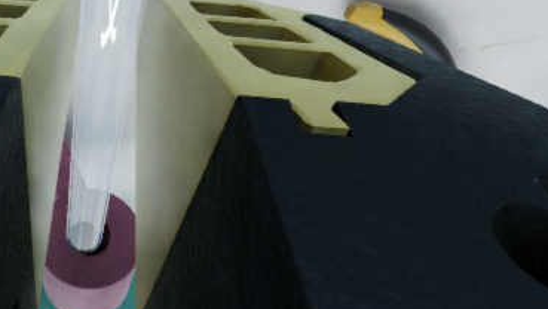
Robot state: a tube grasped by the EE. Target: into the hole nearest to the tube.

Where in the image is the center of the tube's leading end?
(84, 235)

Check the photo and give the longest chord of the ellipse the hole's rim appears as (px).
42 px

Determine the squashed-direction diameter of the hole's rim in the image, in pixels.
40 px

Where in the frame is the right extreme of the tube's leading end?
(101, 237)

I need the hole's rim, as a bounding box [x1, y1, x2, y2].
[69, 215, 110, 255]

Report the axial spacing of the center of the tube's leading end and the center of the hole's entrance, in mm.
2 mm

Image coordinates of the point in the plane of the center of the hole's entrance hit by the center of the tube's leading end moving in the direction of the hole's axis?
(83, 237)

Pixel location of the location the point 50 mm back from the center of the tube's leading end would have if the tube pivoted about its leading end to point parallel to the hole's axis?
(88, 167)

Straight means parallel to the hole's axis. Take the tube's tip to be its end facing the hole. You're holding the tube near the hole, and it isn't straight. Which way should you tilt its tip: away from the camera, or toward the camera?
away

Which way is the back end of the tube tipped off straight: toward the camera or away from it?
The back end is tipped away from the camera.

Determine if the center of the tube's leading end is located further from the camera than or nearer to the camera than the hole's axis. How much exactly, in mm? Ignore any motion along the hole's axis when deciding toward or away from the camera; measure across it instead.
Nearer, 1 mm

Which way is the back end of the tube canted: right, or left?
It's canted right.

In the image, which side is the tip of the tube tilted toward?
Left

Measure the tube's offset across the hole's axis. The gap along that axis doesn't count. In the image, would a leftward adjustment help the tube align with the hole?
No
